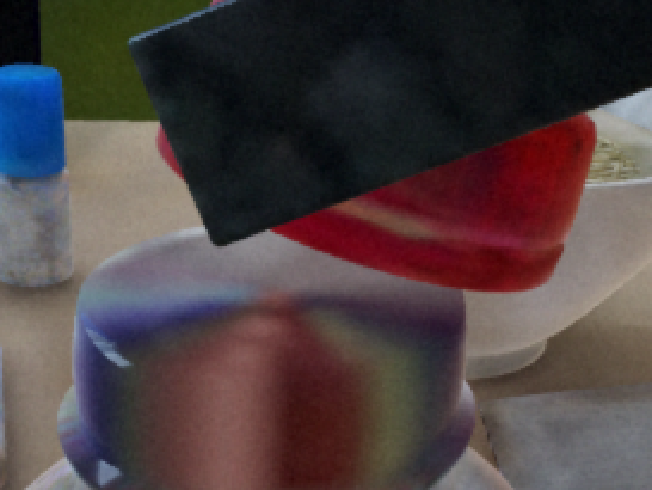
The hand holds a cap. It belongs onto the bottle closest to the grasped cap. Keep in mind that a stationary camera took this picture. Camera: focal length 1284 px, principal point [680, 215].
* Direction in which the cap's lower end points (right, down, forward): [-0.38, 0.91, 0.16]
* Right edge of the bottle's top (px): [467, 295]
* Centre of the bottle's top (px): [279, 292]
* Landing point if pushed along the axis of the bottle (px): [359, 262]
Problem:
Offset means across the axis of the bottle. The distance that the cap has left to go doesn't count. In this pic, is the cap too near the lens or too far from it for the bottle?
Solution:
Too far
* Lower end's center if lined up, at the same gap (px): [281, 232]
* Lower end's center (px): [362, 206]
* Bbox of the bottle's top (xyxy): [75, 221, 465, 382]
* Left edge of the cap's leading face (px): [155, 138]
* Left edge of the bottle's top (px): [76, 287]
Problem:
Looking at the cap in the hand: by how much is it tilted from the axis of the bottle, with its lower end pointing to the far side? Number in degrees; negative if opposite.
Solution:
-7
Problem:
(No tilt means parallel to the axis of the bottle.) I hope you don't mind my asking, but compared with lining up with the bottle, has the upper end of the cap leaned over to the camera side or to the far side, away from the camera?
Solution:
Far side
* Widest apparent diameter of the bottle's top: 390 px
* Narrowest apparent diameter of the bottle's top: 161 px
